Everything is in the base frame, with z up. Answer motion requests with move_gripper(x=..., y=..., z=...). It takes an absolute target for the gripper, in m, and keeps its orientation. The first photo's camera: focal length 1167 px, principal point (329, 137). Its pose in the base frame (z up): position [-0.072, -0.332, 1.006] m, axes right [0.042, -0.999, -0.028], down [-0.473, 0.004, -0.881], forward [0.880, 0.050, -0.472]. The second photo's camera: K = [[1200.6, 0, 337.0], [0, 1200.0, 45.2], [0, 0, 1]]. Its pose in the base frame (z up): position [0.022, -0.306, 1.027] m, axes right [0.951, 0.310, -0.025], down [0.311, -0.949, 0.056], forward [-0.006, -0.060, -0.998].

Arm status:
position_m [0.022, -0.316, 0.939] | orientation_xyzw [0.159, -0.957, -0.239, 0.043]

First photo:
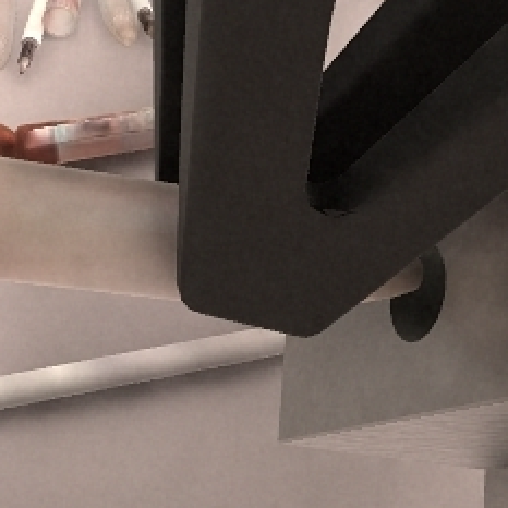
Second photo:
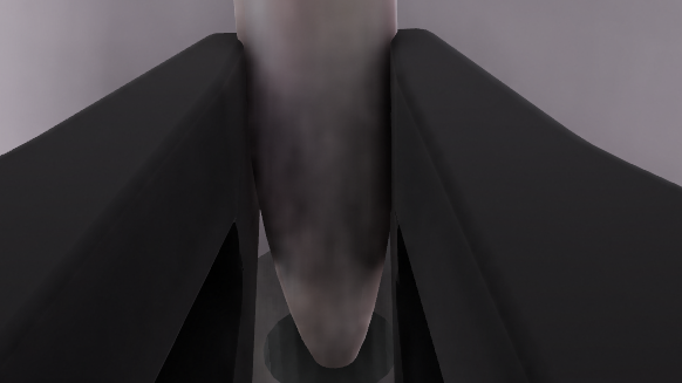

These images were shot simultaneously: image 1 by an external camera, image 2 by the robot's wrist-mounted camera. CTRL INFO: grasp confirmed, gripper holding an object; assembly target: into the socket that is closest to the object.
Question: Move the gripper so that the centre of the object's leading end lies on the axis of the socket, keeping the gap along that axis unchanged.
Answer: move_gripper(x=0.021, y=-0.315, z=0.937)
